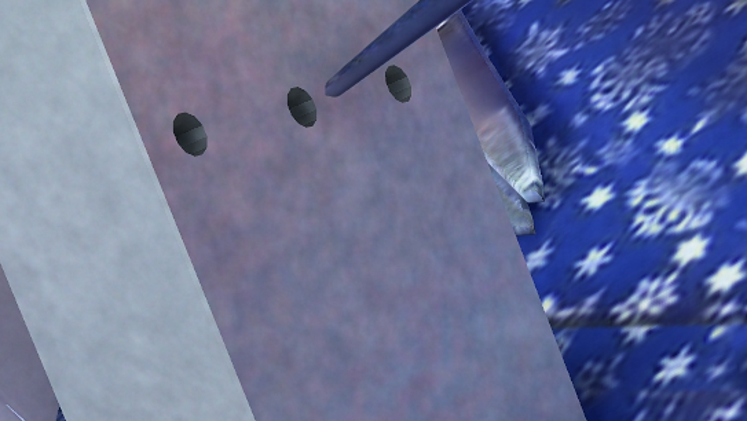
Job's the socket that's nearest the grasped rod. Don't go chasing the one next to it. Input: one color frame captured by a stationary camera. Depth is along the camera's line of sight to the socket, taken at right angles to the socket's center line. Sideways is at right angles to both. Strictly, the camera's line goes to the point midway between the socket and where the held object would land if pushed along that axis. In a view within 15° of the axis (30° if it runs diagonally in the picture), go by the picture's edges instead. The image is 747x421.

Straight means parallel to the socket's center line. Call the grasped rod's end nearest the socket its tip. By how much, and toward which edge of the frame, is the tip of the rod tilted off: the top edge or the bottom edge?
14° toward the bottom edge
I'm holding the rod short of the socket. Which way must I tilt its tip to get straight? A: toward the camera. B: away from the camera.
B
